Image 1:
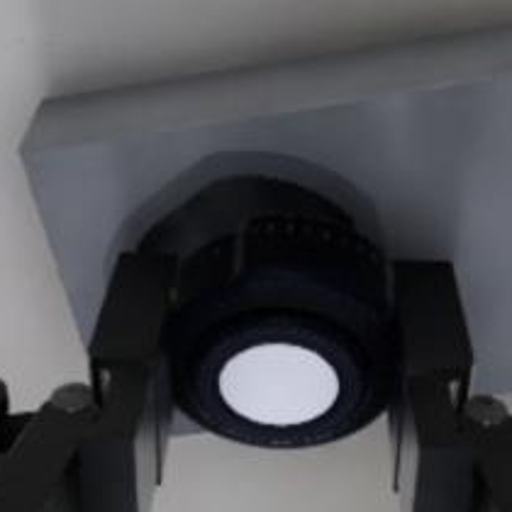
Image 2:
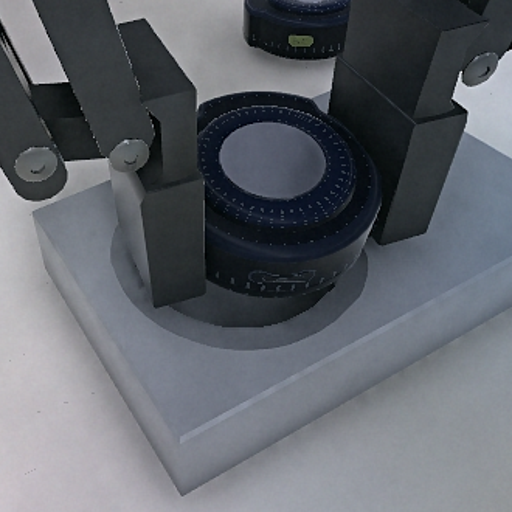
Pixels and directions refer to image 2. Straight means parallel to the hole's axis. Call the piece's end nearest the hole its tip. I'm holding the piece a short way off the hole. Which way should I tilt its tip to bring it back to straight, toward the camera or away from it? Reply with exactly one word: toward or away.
toward
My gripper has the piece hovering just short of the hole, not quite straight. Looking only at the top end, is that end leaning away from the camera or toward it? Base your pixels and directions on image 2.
Toward the camera.
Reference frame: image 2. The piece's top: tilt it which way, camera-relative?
Away from the camera.
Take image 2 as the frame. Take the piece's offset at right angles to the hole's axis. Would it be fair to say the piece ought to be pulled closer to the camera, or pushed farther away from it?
pulled
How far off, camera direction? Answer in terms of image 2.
2 mm too far from the camera.
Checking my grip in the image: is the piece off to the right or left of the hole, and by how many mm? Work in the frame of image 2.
Right, 4 mm
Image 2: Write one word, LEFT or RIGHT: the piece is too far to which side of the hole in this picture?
RIGHT
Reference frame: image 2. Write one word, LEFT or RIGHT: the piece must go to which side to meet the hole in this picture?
LEFT
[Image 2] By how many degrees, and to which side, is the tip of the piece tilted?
4° to the left
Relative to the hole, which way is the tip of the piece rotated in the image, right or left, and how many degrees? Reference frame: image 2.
Left, 4 degrees
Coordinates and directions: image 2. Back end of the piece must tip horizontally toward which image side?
Left
